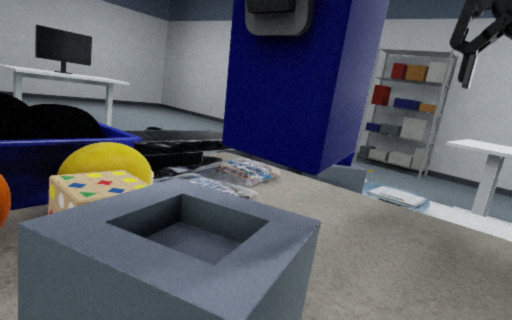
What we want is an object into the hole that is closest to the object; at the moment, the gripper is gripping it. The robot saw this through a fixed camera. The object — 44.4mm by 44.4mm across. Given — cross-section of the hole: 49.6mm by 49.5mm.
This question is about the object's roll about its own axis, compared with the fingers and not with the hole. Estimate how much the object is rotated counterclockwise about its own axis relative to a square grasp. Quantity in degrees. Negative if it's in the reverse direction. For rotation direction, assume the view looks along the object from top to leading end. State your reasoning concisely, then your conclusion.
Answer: Across its leading end, its midline runs from (250,136) to (338,163)
Square in the fingers, that would run from (247,137) to (340,161)
So it's rolled about 6° clockwise
So: -6
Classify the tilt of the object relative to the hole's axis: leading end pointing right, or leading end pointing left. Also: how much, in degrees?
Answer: right, 2°
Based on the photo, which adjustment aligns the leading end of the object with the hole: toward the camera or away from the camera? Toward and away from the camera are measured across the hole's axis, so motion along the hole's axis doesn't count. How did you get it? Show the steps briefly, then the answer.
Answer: Leading end at (291,148), hole at (195,221)
Gap along the axis ≈ 34.7 mm
Pushed straight in, it lands at (278,221)
Its miss has a component of 12.2 px away from the camera
Scale that way ≈ 0.89 px/mm
Offset = 12.2 / 0.89 = 13.7 mm
So: toward
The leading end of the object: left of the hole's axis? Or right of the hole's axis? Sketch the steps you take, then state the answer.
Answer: Leading end at (291,148), hole at (195,221)
Gap along the axis ≈ 34.7 mm
Pushed straight in, it lands at (278,221)
Its miss has a component of 82.0 px right
Scale that way ≈ 2.26 px/mm
Offset = 82.0 / 2.26 = 36.3 mm
So: right
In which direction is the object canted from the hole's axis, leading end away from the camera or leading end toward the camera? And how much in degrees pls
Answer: away, 8°
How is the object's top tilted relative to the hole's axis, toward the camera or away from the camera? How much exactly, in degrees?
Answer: toward, 8°
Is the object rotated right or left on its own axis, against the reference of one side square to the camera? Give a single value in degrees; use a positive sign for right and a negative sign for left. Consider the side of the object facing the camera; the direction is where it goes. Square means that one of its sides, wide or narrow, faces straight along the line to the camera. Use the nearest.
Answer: -26
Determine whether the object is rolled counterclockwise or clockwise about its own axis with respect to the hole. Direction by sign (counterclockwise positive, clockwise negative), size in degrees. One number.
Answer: -9
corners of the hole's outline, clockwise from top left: (103,222), (182,193), (270,221), (214,266)
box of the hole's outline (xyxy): [103, 193, 270, 266]
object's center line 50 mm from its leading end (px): (310,27)
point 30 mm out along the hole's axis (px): (203,152)
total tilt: 8°
